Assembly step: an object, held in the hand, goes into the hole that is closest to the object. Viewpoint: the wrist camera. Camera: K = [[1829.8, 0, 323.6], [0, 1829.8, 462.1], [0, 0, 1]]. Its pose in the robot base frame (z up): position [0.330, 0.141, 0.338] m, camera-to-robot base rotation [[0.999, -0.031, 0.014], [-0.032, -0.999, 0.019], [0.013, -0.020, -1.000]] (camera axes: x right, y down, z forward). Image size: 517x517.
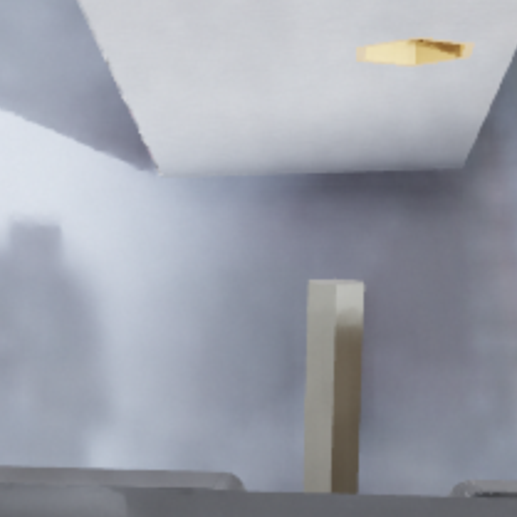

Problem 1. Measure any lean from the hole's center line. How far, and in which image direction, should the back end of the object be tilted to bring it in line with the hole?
4.5° to the right

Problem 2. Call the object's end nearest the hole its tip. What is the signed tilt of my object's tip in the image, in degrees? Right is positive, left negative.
4.5°

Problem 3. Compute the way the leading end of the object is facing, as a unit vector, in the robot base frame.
[0.07, 0.98, 0.21]

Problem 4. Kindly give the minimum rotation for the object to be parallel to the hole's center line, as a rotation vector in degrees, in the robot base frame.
[-12, 0, 4]

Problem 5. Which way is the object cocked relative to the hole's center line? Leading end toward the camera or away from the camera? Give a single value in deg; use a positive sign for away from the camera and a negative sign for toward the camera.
-11.8

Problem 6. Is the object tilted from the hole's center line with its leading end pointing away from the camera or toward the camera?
toward

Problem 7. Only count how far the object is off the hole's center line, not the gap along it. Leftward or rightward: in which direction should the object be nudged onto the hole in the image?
Rightward

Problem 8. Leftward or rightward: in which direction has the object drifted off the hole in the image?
Leftward

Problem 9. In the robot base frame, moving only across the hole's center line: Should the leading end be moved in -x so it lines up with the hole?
no

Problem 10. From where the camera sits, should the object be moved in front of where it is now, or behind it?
behind

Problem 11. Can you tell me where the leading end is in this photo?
(336, 281)

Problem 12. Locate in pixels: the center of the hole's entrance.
(414, 52)

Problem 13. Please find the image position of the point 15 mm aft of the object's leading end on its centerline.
(328, 456)

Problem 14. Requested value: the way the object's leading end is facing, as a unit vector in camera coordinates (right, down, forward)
[0.04, -0.98, -0.19]

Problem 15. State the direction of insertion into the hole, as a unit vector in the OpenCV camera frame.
[-0.03, -1.00, 0.02]

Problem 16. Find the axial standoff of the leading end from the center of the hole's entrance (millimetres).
20 mm

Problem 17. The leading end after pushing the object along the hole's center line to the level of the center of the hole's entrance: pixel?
(328, 50)

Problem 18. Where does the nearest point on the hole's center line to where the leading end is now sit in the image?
(421, 281)
